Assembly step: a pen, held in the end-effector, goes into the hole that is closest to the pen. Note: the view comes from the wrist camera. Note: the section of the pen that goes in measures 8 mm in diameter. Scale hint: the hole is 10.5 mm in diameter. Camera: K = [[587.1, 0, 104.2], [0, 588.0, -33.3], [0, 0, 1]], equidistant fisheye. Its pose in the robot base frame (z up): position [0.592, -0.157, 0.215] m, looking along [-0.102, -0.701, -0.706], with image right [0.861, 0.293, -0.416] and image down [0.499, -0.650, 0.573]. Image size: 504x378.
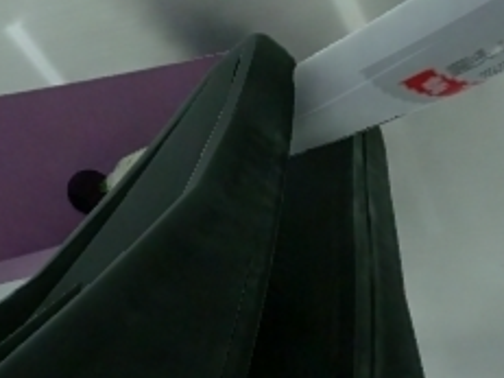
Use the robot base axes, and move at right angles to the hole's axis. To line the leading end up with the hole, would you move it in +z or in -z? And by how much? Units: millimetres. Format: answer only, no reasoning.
2 mm +z
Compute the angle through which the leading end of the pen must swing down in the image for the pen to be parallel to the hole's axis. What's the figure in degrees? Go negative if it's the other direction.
12
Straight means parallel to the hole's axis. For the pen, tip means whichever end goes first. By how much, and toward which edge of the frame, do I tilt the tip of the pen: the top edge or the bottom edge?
12° toward the bottom edge
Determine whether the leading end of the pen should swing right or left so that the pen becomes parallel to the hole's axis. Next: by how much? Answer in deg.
6 degrees right
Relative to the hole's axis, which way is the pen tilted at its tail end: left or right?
right
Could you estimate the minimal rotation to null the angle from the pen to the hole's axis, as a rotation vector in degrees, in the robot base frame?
[-8, 0, 11]
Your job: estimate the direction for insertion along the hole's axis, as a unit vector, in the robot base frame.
[0.00, -1.00, 0.00]
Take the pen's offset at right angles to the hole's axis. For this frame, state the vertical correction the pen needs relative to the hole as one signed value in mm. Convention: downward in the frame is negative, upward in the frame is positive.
-1 mm
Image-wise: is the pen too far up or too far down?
Too far up
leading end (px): [102, 187]
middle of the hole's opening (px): [91, 192]
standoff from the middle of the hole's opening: 1 mm
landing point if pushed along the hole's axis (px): [101, 188]
